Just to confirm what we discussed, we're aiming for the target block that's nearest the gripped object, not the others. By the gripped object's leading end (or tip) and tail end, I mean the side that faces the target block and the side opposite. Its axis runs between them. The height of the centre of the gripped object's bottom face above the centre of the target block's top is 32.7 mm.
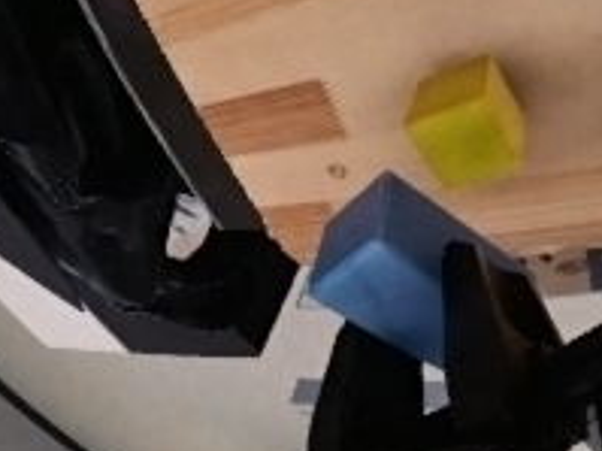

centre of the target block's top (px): (462, 148)
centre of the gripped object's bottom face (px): (434, 250)
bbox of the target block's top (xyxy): [400, 96, 522, 193]
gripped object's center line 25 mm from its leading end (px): (431, 316)
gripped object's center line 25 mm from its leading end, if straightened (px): (417, 319)
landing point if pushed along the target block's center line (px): (450, 178)

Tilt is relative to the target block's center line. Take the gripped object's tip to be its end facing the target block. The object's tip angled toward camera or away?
away

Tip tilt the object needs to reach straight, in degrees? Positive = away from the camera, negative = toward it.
-5°

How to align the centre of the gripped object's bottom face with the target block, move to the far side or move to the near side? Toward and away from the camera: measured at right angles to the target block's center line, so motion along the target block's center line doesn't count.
near side

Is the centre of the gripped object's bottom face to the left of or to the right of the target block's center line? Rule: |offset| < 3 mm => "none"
none

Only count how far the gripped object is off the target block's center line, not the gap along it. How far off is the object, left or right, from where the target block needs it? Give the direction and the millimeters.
1.9 mm left

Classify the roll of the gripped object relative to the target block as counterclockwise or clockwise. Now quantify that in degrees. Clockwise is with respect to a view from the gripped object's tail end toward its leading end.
counterclockwise, 19°

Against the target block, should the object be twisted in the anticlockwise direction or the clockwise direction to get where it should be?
clockwise

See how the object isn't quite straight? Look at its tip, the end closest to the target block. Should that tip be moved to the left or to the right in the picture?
Right

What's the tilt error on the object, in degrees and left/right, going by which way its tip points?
7° left
